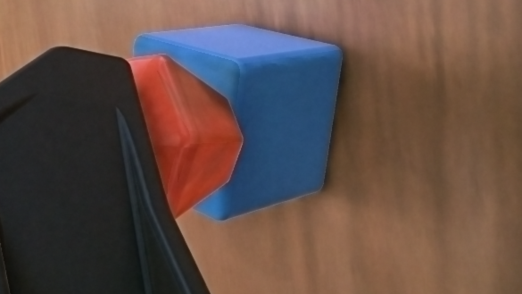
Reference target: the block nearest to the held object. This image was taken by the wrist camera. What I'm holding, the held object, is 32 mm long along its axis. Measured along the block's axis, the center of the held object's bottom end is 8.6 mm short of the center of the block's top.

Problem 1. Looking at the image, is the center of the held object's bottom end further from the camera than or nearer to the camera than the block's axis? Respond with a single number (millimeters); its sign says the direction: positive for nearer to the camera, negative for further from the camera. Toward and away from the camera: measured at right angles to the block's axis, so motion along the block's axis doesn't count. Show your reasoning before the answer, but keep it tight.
Leading end at (214, 140), block at (174, 124)
Gap along the axis ≈ 8.6 mm
Pushed straight on, it lands at (249, 132)
Its miss has a component of 71.6 px nearer to the camera
Scale that way ≈ 3.95 px/mm
Offset = 71.6 / 3.95 = 18.1 mm
So: +18.1
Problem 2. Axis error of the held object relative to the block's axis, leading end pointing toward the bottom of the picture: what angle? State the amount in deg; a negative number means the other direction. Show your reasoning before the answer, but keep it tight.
Leading end at (214, 140)
10 mm back along its center line: (164, 139)
If it were straight, that would be at (170, 149)
The difference has a component of 11.1 px toward the top of the picture
At about 6.36 px/mm, that's 11.1 / 6.36 = 1.7 mm
Its tail end leans asin(1.7 / 10) = 10° that way, so its leading end points toward the bottom of the picture
So: +10
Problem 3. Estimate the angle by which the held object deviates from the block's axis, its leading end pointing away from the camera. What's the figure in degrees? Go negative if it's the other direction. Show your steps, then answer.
If it were straight, the held object would be seen about 45° from end-on
It's seen about 52° from end-on
Its tail end leans 52 - 45 = 7° further from the camera, so its leading end points nearer to the camera
So: -7
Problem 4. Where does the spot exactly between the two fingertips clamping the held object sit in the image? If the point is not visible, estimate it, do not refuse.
(62, 94)
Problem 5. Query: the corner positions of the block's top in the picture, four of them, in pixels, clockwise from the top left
(130, 31), (238, 62), (221, 227), (120, 176)
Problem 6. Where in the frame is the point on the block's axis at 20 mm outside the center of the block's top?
(90, 141)
